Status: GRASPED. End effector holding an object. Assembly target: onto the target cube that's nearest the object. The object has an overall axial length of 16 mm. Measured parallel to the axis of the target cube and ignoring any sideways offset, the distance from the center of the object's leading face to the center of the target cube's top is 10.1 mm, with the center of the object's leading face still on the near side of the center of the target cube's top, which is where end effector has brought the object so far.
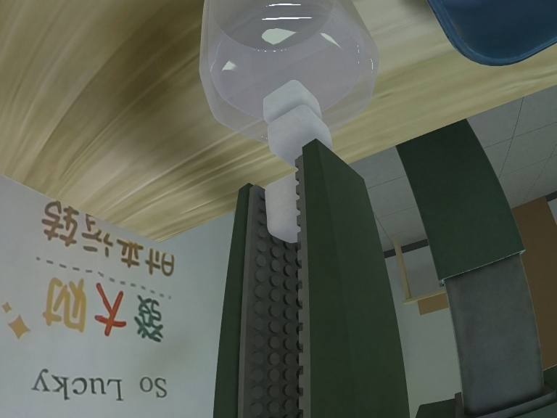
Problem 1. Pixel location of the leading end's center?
[295, 182]

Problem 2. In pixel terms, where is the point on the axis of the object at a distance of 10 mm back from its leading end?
[299, 212]

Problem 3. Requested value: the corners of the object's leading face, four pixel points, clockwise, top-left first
[262, 183], [307, 162], [328, 180], [286, 198]

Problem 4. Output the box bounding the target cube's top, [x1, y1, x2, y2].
[268, 129, 334, 172]

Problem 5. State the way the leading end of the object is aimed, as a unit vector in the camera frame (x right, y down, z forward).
[-0.08, -0.89, 0.45]

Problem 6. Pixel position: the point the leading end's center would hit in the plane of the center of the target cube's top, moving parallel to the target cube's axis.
[291, 155]

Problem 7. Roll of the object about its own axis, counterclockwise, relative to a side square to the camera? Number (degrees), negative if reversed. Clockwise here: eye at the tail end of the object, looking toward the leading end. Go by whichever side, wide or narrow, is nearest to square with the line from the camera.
29.3

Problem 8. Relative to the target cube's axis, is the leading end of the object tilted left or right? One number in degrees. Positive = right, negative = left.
0.6
